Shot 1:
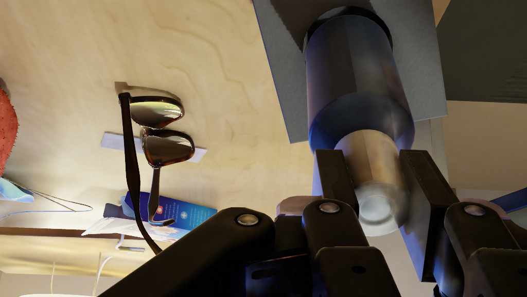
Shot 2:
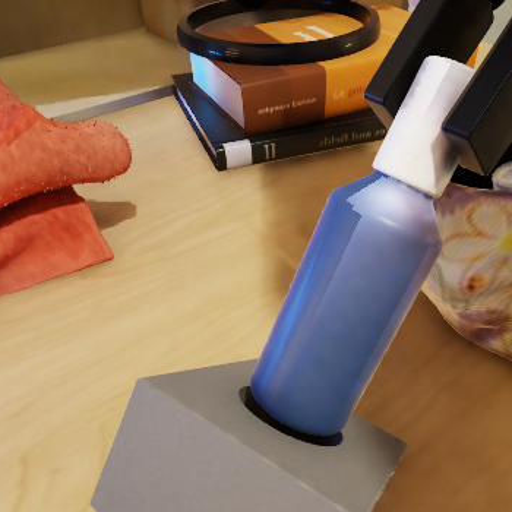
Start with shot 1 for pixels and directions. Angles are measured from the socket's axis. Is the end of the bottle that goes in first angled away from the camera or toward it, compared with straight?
toward
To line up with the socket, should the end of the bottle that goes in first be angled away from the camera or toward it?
away
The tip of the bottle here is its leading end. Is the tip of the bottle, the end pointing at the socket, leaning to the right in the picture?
No
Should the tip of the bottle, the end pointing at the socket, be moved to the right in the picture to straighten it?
Yes
